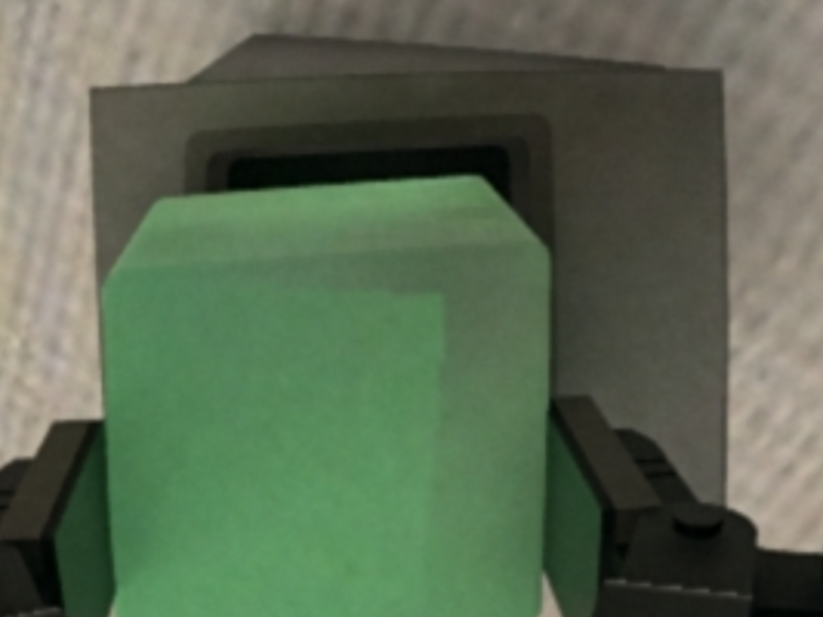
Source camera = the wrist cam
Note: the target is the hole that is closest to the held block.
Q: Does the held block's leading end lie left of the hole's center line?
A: yes
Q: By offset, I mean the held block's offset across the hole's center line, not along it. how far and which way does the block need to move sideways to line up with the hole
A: 7.3 mm right
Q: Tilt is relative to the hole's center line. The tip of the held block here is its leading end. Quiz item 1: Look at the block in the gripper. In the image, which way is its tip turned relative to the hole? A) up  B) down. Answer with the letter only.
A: A
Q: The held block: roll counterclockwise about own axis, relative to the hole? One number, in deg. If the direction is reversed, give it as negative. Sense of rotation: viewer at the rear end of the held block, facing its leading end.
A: 1
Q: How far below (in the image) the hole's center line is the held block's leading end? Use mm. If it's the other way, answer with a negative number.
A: 6.4
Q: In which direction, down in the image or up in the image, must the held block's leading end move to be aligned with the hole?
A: up
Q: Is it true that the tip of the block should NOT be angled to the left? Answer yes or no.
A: yes
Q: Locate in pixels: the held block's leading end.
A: (315, 342)
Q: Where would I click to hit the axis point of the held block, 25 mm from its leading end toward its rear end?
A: (319, 395)
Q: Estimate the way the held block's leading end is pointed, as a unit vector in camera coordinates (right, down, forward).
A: [-0.04, -0.29, 0.96]
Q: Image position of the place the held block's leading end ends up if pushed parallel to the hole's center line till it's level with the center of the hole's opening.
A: (317, 337)
